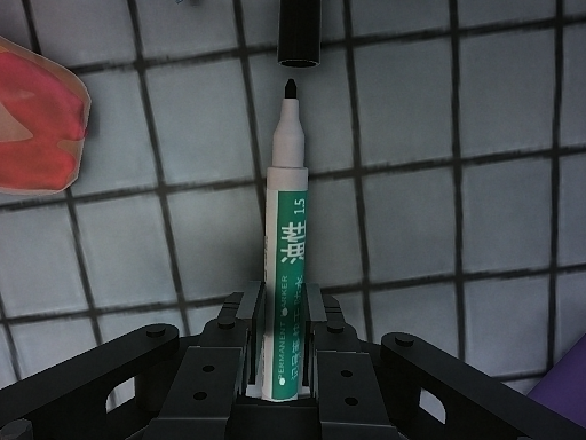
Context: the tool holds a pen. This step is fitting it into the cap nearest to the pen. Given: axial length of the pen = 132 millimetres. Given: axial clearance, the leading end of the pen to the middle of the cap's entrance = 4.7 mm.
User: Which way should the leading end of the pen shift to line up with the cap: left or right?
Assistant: Right
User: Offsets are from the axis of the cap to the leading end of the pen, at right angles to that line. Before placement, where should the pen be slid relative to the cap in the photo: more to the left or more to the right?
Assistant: It should be slid more to the right.
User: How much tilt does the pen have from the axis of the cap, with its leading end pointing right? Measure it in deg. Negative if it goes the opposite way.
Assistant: 1
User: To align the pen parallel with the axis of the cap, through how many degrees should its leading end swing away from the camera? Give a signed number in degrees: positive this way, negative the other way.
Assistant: -1
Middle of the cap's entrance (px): [298, 63]
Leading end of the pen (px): [291, 78]
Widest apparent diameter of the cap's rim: 34 px
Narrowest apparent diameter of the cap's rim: 6 px
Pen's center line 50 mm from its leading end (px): [286, 216]
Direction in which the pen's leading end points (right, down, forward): [0.04, -0.98, -0.18]
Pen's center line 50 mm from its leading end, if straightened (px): [287, 216]
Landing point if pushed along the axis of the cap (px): [291, 65]
